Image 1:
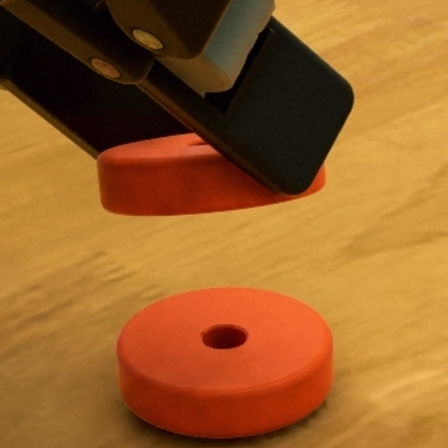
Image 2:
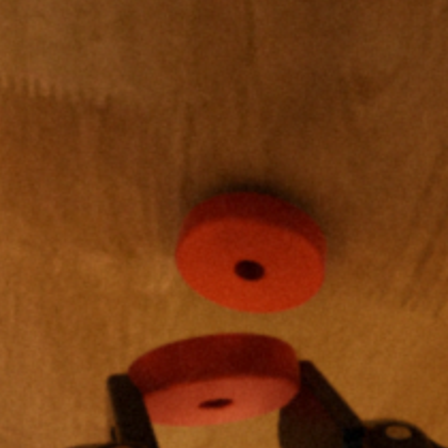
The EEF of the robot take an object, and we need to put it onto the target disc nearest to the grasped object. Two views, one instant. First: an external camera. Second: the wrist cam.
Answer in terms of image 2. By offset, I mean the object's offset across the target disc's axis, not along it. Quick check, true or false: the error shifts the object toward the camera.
True

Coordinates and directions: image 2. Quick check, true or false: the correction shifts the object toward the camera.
False

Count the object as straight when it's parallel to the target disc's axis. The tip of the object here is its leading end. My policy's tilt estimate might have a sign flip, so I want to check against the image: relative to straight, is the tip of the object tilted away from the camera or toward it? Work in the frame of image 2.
The tip is tilted toward the camera.

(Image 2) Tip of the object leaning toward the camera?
Yes

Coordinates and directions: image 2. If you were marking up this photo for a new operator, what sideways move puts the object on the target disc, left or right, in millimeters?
Right, 4.8 mm

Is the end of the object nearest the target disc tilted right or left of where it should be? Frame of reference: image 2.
left

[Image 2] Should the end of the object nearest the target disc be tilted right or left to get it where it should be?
right

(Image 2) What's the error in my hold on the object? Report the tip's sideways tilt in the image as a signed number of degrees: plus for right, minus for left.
-17°
